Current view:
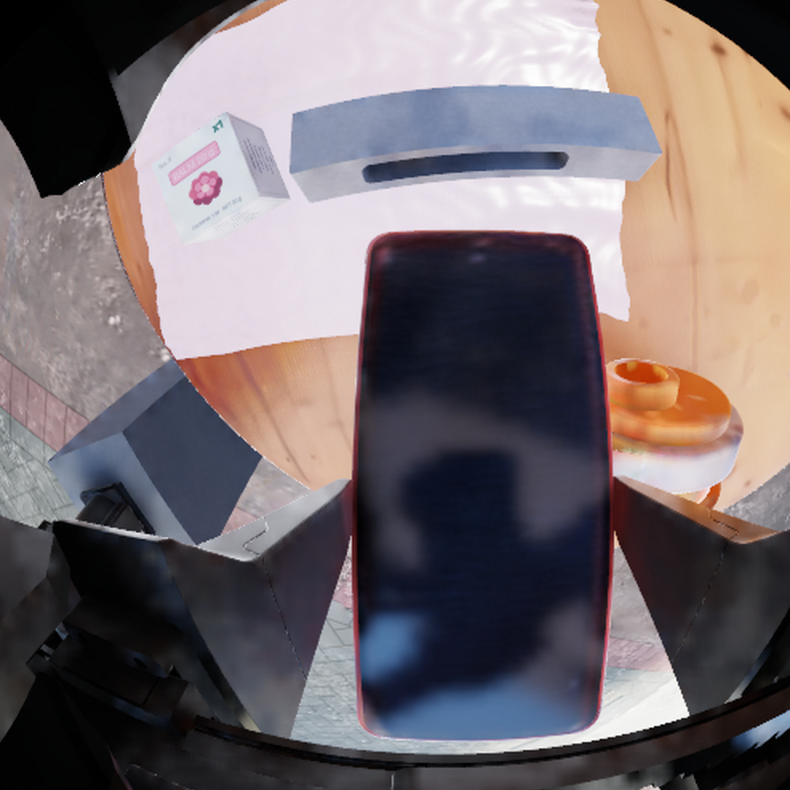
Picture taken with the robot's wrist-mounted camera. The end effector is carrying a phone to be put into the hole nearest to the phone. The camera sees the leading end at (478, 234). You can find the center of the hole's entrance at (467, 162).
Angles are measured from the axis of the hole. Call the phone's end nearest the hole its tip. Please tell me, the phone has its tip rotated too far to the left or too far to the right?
Too far to the right.

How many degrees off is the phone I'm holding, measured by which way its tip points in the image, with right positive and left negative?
5°

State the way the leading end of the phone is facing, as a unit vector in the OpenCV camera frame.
[0.01, -0.99, 0.17]

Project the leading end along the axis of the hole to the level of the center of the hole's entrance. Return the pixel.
(466, 165)

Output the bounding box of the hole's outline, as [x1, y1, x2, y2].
[361, 151, 568, 182]

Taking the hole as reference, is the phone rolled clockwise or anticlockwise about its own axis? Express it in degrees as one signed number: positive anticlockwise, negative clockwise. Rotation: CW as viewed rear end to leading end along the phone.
1

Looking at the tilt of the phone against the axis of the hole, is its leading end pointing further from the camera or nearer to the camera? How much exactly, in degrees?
14 deg further

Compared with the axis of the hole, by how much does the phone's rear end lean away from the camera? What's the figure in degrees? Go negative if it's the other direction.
-14
